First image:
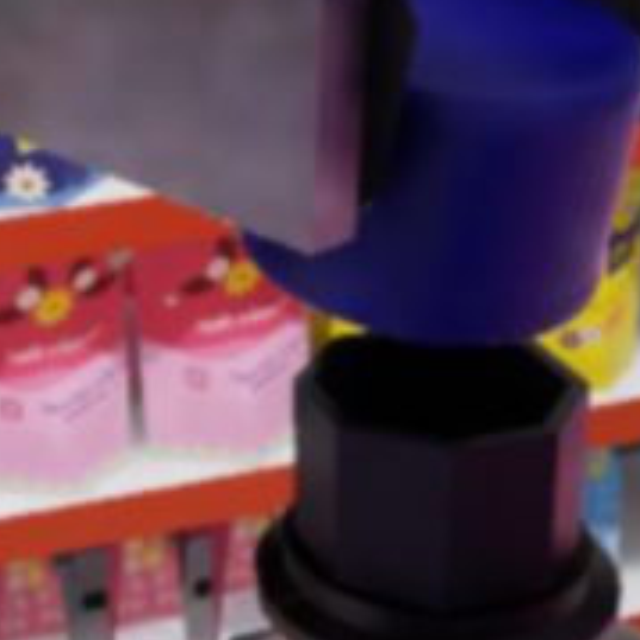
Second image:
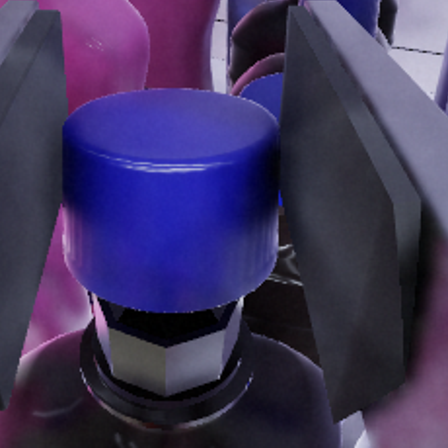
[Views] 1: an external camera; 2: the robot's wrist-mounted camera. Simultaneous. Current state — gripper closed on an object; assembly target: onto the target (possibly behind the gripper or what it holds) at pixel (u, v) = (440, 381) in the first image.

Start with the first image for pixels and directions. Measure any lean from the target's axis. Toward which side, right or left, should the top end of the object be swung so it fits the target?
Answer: left
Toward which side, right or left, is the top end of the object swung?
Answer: right
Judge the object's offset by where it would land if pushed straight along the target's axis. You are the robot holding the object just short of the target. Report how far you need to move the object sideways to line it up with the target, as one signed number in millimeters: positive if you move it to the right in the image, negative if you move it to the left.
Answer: +2 mm
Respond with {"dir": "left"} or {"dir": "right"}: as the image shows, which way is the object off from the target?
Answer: {"dir": "left"}
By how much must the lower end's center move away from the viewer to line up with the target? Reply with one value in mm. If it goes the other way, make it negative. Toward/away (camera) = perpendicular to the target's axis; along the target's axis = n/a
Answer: -2
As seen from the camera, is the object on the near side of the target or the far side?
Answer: far
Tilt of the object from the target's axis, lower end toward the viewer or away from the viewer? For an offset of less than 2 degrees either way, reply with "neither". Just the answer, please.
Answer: away
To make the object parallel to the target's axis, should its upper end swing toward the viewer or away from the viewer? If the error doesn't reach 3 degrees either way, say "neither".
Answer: away
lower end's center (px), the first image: (413, 241)
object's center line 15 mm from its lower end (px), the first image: (452, 73)
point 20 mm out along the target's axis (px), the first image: (448, 149)
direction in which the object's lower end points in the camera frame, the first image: [-0.05, 0.83, 0.55]
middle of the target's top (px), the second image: (168, 285)
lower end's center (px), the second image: (170, 248)
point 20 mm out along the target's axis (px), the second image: (169, 187)
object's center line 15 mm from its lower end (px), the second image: (171, 148)
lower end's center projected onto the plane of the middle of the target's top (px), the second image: (169, 300)
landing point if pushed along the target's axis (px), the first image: (409, 370)
